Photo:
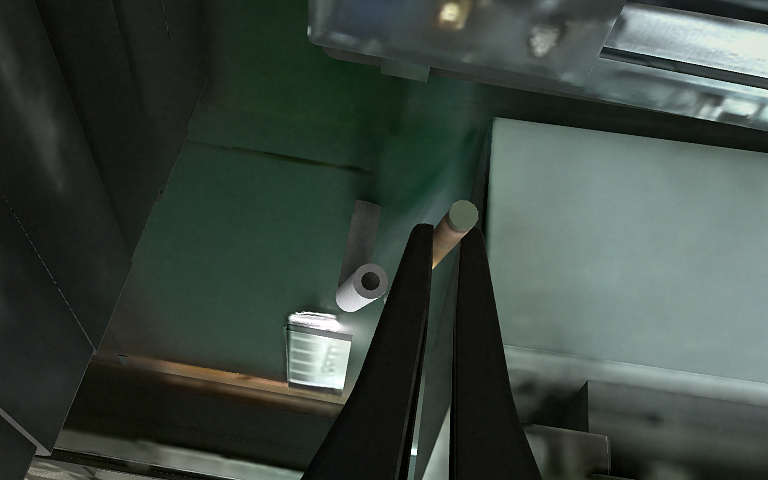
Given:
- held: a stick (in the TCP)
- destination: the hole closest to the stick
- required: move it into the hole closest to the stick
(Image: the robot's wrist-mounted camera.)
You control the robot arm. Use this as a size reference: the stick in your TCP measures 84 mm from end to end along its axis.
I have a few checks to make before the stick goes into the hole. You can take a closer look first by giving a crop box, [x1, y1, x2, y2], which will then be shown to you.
[310, 240, 430, 360]
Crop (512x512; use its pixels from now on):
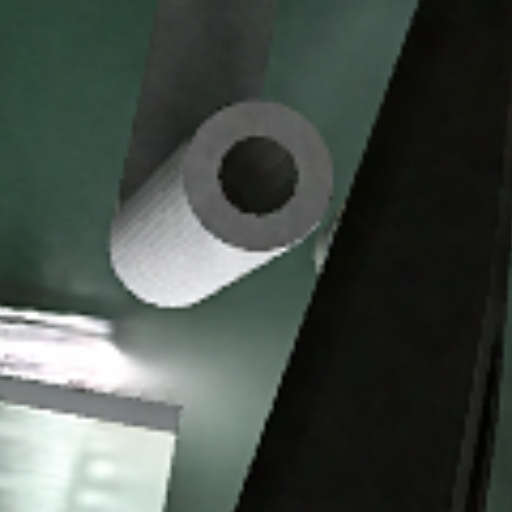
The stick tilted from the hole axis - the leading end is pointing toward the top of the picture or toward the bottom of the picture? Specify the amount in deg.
Unclear from this view: probably between 40° up and 35° down. A closer look or another angle would help.
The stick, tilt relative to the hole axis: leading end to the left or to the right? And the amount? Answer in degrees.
Hard to tell from this view: probably between 47° left and 29° right. I'd look again from closer, or from another side.
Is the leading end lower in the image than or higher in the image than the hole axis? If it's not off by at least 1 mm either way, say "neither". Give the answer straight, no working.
Lower
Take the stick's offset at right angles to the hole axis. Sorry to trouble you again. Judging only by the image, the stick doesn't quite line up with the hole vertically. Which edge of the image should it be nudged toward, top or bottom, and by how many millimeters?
Top, 6.6 mm
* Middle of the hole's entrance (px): (258, 175)
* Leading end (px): (349, 254)
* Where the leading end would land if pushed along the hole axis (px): (317, 270)
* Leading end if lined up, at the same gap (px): (287, 153)
